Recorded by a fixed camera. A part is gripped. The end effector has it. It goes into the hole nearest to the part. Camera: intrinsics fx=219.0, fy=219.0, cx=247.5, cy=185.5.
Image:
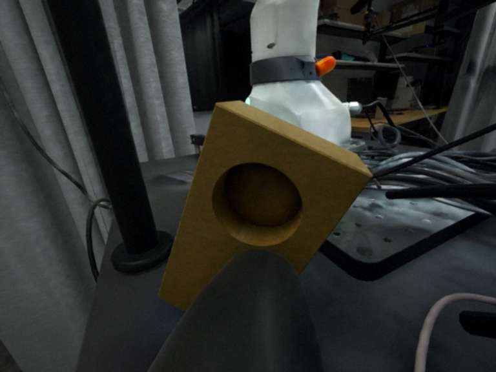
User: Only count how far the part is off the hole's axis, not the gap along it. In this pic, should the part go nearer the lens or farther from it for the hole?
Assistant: Nearer
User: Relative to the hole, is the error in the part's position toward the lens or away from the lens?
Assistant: Away from the lens
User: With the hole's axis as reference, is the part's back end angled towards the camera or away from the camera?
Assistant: Away
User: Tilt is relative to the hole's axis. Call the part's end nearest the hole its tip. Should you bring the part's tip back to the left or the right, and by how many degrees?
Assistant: The right, 3°
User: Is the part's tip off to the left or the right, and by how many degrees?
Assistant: The left, 3°
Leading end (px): (262, 274)
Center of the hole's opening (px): (254, 207)
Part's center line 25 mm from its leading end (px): (245, 354)
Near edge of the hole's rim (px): (268, 165)
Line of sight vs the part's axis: 49°
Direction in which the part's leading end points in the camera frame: [0.23, -0.43, 0.87]
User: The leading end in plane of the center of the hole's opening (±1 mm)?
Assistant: No
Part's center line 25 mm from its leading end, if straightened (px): (242, 350)
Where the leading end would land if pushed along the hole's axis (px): (270, 247)
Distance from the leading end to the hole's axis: 18.8 mm
